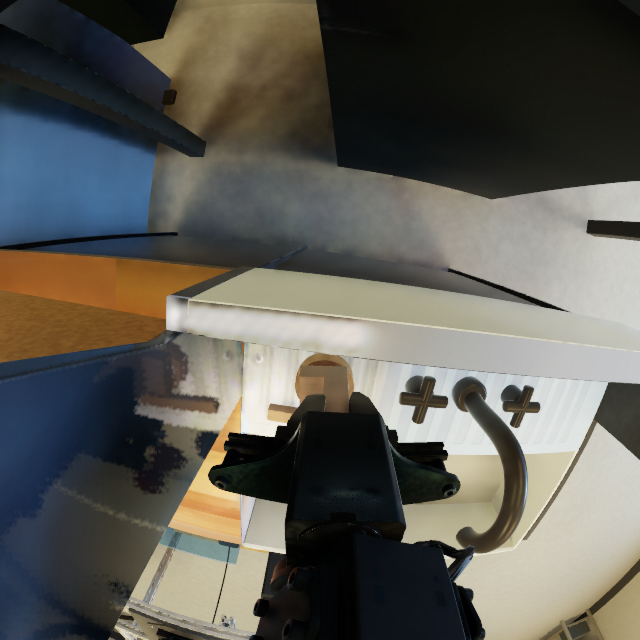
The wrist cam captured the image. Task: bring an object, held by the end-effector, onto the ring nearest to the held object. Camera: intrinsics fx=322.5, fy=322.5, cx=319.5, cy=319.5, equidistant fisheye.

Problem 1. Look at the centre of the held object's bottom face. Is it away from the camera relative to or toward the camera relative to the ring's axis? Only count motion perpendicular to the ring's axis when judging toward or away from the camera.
Toward
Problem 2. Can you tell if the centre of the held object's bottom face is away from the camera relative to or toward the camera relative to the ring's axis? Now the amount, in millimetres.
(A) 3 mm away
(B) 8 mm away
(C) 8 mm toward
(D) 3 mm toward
D
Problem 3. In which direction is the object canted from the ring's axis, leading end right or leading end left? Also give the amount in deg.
0°
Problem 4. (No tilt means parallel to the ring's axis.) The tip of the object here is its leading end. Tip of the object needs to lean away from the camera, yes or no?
Yes
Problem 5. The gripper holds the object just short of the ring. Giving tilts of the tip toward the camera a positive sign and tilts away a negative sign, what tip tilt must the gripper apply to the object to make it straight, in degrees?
-5°
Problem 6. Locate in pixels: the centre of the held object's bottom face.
(323, 384)
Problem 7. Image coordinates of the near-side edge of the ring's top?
(326, 359)
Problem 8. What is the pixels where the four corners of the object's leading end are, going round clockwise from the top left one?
(301, 364), (347, 366), (345, 402), (301, 400)
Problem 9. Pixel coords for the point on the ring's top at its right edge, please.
(354, 388)
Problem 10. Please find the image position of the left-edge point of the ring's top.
(294, 385)
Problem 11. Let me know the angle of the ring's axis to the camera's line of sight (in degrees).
27°
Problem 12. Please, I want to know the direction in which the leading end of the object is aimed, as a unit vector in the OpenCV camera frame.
[0.04, -0.34, 0.94]
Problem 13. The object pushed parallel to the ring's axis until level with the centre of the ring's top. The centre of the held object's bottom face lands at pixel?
(323, 382)
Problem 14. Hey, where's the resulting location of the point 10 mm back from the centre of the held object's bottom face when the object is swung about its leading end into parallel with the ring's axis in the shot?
(323, 391)
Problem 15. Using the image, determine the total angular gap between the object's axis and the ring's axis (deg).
5°
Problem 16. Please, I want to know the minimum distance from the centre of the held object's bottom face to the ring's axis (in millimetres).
4 mm
